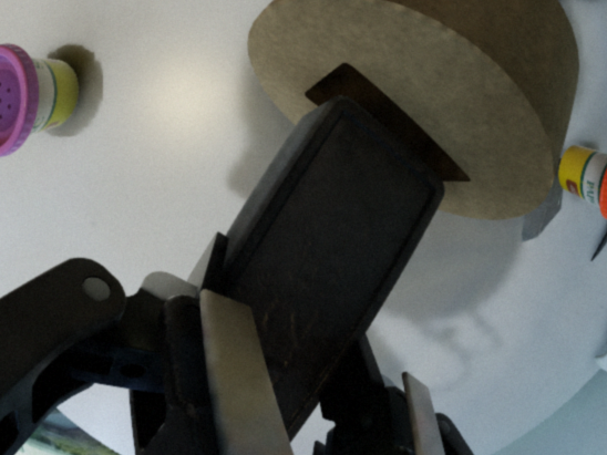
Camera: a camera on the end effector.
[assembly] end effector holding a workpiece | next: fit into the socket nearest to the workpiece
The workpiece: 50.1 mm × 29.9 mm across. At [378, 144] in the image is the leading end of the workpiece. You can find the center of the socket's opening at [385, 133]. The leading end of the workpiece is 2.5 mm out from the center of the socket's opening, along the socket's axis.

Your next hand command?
Move the workpiece 5.5 mm toward the camera. Then push it straight in.
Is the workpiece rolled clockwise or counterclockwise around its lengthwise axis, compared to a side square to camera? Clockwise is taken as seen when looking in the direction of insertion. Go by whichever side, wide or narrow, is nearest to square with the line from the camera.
Clockwise
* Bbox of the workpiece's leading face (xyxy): [310, 90, 448, 183]
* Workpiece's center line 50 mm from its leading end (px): [301, 269]
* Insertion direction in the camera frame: [0.51, -0.86, 0.07]
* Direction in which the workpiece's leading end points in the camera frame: [0.52, -0.85, 0.05]
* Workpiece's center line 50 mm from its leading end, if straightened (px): [302, 270]
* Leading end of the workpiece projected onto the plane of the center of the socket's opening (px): [381, 138]
